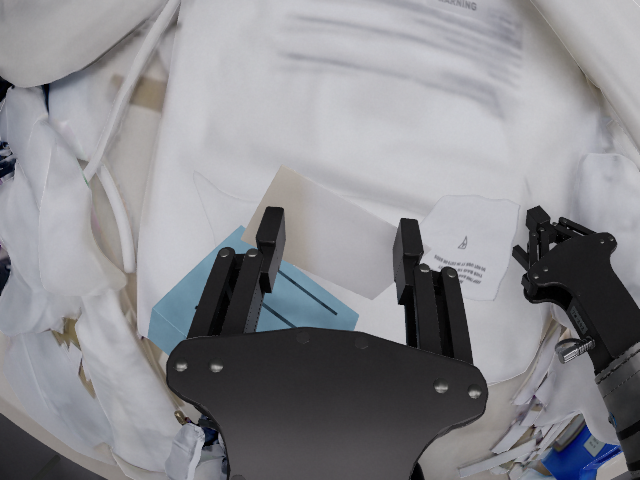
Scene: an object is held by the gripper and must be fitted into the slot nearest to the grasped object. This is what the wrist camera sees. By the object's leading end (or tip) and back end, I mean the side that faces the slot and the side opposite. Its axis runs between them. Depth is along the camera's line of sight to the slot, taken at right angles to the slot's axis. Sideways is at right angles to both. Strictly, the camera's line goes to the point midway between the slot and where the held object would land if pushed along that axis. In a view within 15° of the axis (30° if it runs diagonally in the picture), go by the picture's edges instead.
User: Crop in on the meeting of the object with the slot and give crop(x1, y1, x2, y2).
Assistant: crop(190, 170, 420, 400)
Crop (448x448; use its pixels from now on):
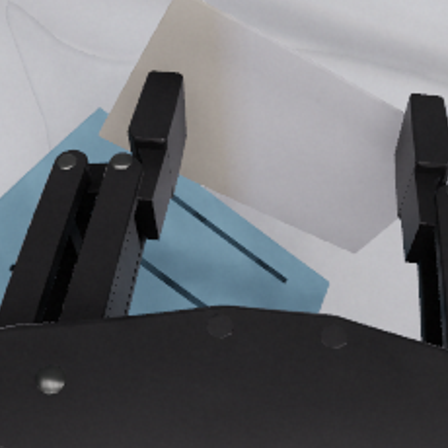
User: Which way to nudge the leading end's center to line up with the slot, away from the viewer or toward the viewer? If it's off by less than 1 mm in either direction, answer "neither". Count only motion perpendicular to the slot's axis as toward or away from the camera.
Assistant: away
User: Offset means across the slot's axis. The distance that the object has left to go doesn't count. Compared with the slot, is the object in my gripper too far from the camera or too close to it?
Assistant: It's too close to the camera.
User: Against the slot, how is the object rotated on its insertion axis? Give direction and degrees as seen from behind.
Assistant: Anticlockwise 17°
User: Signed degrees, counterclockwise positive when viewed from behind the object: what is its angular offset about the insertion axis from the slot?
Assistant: +17
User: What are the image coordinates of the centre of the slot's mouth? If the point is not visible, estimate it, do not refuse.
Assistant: [163, 277]
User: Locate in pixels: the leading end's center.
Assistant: [234, 199]
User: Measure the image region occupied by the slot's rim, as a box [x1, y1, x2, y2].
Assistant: [68, 203, 257, 346]
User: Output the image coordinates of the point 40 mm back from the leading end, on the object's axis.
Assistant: [327, 92]
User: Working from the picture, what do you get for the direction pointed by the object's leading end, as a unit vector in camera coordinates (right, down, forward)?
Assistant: [-0.50, 0.61, 0.61]
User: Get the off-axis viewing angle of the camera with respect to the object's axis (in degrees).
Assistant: 47 deg
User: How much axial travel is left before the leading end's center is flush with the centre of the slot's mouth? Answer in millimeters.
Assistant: 52 mm
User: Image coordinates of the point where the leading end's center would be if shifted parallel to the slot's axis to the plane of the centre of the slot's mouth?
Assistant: [152, 290]
